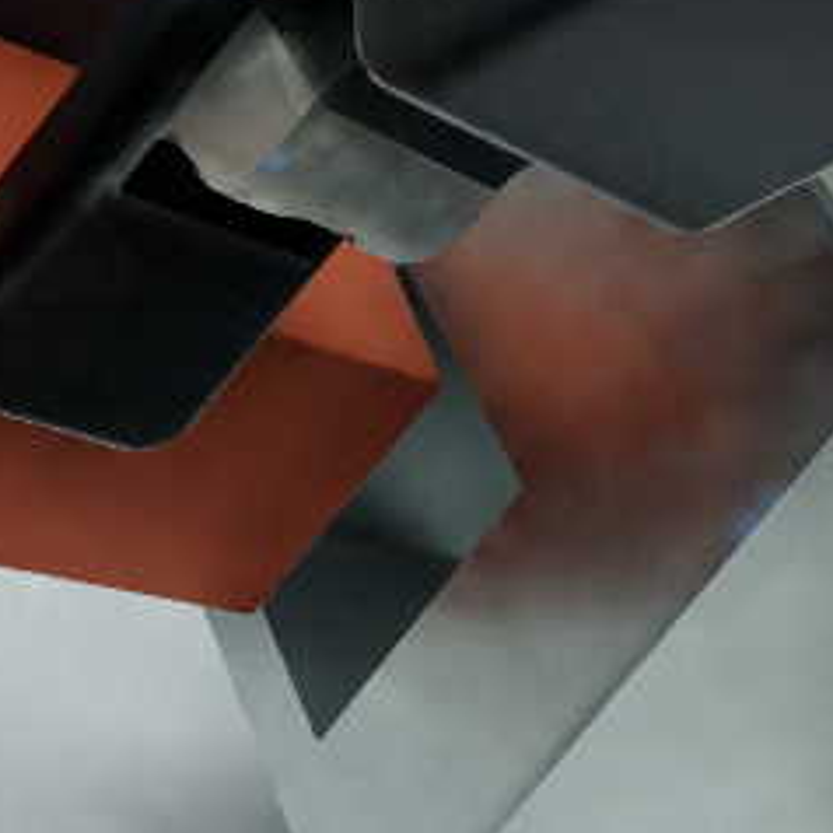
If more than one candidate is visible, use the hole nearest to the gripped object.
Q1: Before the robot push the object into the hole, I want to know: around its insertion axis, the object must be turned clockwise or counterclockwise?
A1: Counterclockwise
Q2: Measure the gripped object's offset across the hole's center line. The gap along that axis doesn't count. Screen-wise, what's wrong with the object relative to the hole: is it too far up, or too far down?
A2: It's too far up on the screen.
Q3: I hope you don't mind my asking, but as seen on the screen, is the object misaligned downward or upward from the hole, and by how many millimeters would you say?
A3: Upward, 7.6 mm
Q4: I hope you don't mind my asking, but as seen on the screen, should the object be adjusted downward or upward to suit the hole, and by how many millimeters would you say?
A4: Downward, 7.6 mm
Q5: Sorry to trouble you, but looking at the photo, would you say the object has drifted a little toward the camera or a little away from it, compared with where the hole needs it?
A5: away
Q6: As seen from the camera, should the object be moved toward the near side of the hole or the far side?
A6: near
